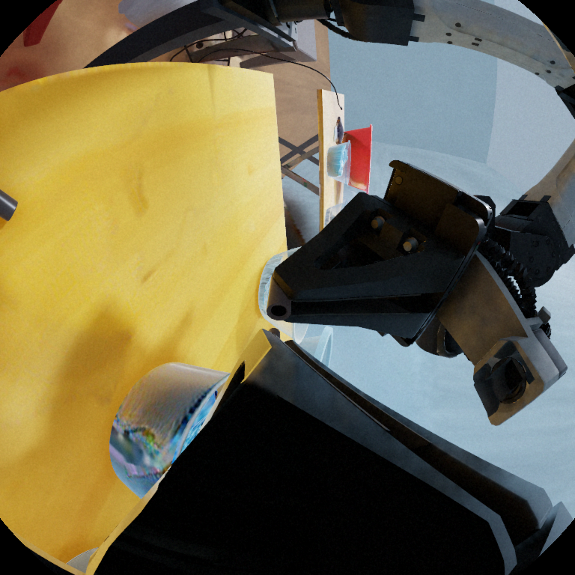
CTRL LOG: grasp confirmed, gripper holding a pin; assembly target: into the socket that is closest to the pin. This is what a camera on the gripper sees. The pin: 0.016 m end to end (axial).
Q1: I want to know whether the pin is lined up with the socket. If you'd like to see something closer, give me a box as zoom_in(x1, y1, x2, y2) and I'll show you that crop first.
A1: zoom_in(220, 260, 320, 360)
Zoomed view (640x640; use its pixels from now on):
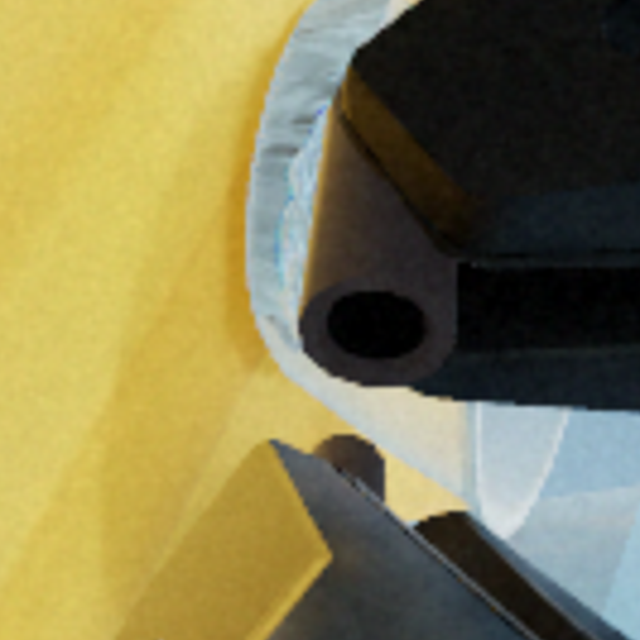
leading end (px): x=346, y=468
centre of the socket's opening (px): x=375, y=333
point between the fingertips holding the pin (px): x=323, y=572
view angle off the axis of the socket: 44 degrees
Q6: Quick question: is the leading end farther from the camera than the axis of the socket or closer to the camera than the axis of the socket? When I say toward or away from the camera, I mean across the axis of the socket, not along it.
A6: farther
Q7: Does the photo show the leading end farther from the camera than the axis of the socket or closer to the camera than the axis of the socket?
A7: farther
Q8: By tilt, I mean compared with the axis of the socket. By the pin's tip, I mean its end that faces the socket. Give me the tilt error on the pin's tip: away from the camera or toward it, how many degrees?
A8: Away from the camera, 20°
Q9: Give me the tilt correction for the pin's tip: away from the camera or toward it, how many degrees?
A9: Toward the camera, 20°
